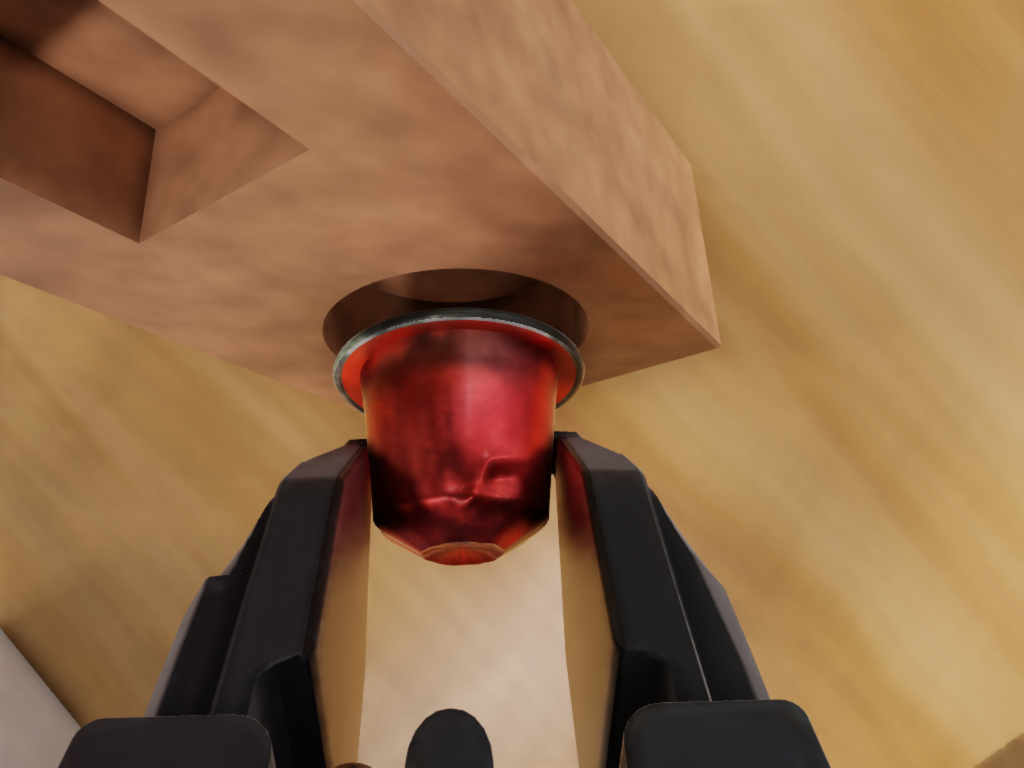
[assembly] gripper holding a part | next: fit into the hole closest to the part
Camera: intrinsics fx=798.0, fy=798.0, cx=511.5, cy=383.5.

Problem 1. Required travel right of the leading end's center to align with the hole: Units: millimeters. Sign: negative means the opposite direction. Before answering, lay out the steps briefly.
Leading end at (459, 373), hole at (457, 336)
Gap along the axis ≈ 4.6 mm
Pushed straight in, it lands at (459, 346)
Its miss has a component of 1.6 px right
Scale that way ≈ 6.68 px/mm
Offset = 1.6 / 6.68 = 0.2 mm
So: -0.2
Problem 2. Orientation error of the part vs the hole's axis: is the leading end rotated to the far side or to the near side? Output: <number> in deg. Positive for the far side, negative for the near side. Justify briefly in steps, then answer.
If it were straight, the part would be seen about 67° from end-on
It's seen about 61° from end-on
Its back end leans 67 - 61 = 6° to the near side, so its leading end points to the far side
So: 6
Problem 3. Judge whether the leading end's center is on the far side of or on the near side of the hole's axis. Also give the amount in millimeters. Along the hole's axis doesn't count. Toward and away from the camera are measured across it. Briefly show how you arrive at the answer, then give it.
Leading end at (459, 373), hole at (457, 336)
Gap along the axis ≈ 4.6 mm
Pushed straight in, it lands at (459, 346)
Its miss has a component of 9.6 px to the far side
Scale that way ≈ 2.89 px/mm
Offset = 9.6 / 2.89 = 3.3 mm
So: far side, 3.3 mm
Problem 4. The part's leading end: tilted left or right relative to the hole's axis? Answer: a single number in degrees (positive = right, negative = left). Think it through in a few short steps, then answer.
Leading end at (459, 373)
20 mm back along its center line: (462, 500)
If it were straight, that would be at (463, 504)
The difference has a component of 1.3 px left
At about 7.21 px/mm, that's 1.3 / 7.21 = 0.2 mm
Its back end leans asin(0.2 / 20) = 1° that way, so its leading end points right
So: 1
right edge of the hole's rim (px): (587, 333)
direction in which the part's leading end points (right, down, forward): [-0.05, -0.88, 0.47]
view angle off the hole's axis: 64°
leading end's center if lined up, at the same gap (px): (458, 364)
